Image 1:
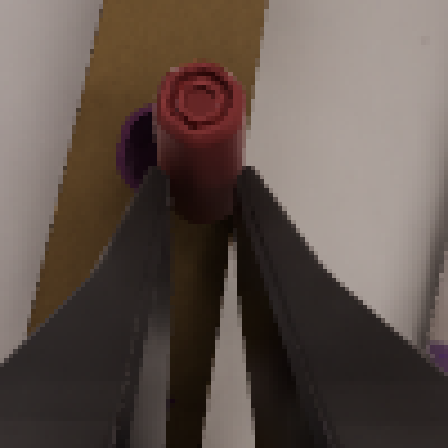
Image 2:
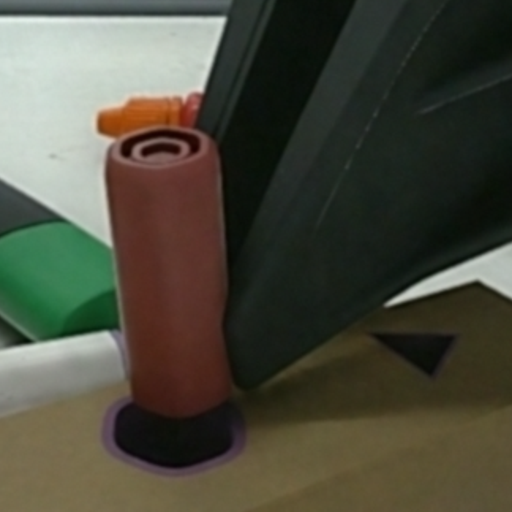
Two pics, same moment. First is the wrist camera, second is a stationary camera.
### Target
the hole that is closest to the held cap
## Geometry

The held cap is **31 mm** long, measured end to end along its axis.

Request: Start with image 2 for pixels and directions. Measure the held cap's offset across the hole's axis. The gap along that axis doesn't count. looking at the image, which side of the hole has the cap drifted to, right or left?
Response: right

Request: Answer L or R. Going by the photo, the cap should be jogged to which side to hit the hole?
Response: L

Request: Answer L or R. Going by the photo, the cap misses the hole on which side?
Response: R

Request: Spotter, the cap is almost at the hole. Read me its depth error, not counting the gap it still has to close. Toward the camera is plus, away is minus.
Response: -7 mm

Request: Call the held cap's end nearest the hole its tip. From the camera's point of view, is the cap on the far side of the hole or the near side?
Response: The far side

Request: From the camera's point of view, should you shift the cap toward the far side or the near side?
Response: The near side

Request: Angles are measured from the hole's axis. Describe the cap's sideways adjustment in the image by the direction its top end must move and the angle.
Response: Right, 6°

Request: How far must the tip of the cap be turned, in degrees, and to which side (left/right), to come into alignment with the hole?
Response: 6 degrees, left

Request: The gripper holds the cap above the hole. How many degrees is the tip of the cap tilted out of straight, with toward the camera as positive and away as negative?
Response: -6°

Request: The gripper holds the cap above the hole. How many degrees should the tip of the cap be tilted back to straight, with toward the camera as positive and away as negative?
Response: +6°
